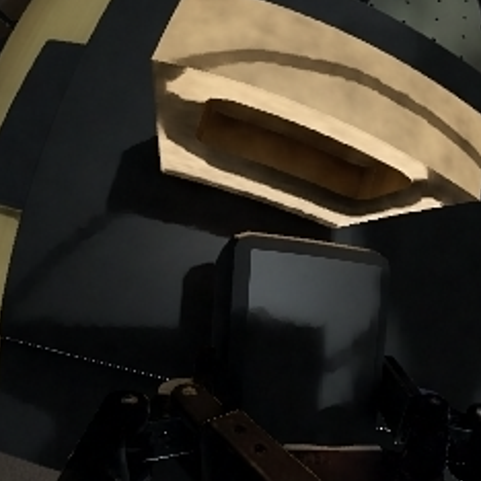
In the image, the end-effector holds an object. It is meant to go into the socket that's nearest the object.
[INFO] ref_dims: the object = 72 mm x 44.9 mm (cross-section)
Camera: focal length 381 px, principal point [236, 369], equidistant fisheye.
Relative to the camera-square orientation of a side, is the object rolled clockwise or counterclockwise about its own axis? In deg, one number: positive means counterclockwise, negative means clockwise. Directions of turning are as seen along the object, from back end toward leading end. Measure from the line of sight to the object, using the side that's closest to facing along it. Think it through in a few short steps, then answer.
Across its leading end, its midline runs from [232, 237] to [364, 255]
Square to the camera, that would run from [232, 242] to [372, 252]
So it's rolled about 20° clockwise
Answer: -20
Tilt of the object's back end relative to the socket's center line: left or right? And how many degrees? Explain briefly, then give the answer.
Leading end at [302, 245]
50 mm back along its center line: [295, 357]
If it were straight, that would be at [270, 352]
The difference has a component of 25.2 px right
At about 2.22 px/mm, that's 25.2 / 2.22 = 11.4 mm
Its back end leans asin(11.4 / 50) = 13° that way, so its leading end points left
Answer: 13 deg right
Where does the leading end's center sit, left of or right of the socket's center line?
Right
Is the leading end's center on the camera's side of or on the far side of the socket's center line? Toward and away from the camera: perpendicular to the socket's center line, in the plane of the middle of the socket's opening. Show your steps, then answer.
Leading end at [302, 245], socket at [299, 154]
Gap along the axis ≈ 25.7 mm
Pushed straight in, it lands at [317, 193]
Its miss has a component of 31.8 px away from the camera
Scale that way ≈ 0.8 px/mm
Offset = 31.8 / 0.8 = 39.8 mm
Answer: Far side
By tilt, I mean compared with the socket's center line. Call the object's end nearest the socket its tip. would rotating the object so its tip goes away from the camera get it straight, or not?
no
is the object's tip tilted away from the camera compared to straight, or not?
yes
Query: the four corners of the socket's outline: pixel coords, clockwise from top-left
[203, 91], [422, 183], [359, 202], [193, 142]
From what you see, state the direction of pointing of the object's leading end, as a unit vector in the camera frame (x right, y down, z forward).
[0.06, -0.99, -0.14]
